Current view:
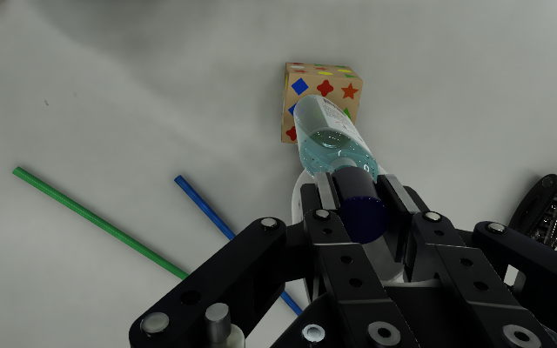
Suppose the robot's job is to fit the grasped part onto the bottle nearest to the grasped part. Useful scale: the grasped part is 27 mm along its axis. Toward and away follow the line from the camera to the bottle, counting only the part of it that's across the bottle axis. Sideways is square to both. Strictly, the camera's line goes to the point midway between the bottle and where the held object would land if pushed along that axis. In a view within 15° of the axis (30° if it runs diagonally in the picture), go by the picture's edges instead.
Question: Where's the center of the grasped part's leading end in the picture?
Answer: (349, 188)

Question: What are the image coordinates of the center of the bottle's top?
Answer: (342, 171)

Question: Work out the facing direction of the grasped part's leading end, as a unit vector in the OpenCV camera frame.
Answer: [0.00, -0.49, 0.87]

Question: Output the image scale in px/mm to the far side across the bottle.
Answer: 1.7

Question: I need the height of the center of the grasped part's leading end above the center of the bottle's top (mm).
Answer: 21.5 mm

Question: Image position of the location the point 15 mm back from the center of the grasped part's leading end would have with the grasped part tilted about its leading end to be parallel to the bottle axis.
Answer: (355, 204)

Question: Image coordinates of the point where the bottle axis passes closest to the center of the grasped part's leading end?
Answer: (350, 189)

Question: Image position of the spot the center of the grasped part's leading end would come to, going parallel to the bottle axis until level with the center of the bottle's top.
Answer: (341, 169)

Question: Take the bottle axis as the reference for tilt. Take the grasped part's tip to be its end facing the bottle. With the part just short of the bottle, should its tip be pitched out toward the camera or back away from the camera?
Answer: Back away from the camera

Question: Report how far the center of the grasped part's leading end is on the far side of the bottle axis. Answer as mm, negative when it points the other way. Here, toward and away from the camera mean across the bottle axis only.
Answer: -0.8

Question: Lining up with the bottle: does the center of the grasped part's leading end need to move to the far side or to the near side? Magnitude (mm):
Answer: Far side, 0.8 mm

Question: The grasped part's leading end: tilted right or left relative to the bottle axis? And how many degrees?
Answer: Right, 2°

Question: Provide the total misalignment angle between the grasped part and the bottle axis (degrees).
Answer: 4°
